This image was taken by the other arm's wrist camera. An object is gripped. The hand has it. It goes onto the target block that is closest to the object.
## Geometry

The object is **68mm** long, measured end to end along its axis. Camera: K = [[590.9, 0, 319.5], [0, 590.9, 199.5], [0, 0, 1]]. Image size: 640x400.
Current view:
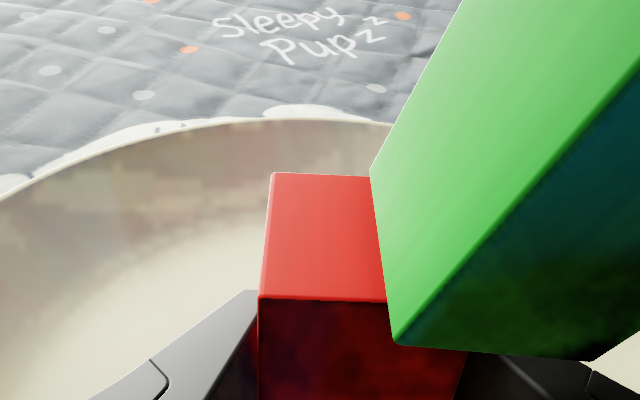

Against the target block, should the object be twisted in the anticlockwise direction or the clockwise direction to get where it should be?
clockwise

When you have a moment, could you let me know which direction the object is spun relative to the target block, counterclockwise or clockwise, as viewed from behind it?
Counterclockwise

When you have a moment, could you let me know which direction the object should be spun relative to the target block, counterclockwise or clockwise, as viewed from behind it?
Clockwise

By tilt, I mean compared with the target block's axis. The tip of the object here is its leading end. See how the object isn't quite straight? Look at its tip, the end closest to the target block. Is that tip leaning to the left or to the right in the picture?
Left

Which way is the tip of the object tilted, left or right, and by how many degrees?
Left, 16 degrees

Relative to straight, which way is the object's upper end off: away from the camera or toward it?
Its upper end is off toward the camera.

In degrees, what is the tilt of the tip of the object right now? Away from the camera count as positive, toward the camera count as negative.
+9°

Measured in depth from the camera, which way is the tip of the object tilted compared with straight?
Away from the camera

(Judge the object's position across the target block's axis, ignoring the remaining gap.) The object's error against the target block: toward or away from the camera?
Toward

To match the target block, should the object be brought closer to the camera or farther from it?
Farther

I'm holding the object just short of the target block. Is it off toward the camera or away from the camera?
It's off toward the camera.

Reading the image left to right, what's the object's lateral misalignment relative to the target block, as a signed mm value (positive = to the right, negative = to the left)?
+16 mm
